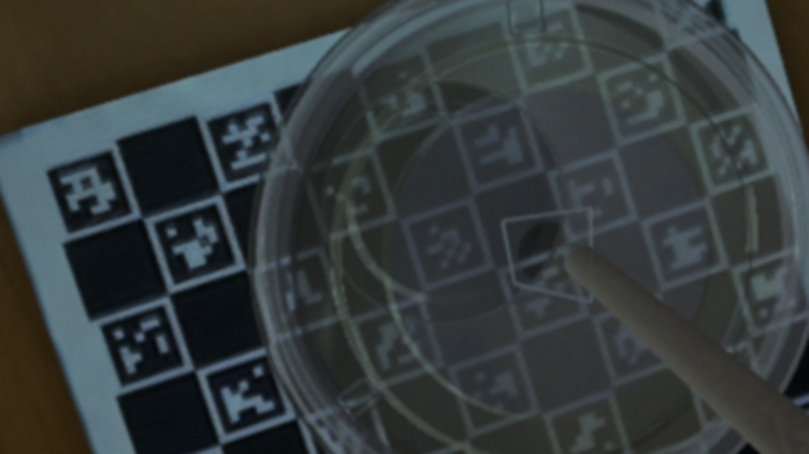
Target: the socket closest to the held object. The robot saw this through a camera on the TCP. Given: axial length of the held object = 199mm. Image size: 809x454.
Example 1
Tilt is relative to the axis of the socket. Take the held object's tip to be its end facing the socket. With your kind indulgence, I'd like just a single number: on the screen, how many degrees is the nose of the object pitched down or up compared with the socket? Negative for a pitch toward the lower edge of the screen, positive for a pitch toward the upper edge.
+3°

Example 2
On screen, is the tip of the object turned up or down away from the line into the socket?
up

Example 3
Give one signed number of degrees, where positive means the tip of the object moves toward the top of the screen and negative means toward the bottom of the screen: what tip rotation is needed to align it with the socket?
-3

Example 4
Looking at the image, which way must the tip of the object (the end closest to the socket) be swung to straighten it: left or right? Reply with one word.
left

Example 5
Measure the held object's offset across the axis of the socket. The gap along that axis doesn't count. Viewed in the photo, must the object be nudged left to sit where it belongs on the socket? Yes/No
Yes

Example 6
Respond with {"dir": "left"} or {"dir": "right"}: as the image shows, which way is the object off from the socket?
{"dir": "right"}

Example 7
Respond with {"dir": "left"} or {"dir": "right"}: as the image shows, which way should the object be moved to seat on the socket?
{"dir": "left"}

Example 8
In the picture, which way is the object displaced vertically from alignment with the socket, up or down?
Down
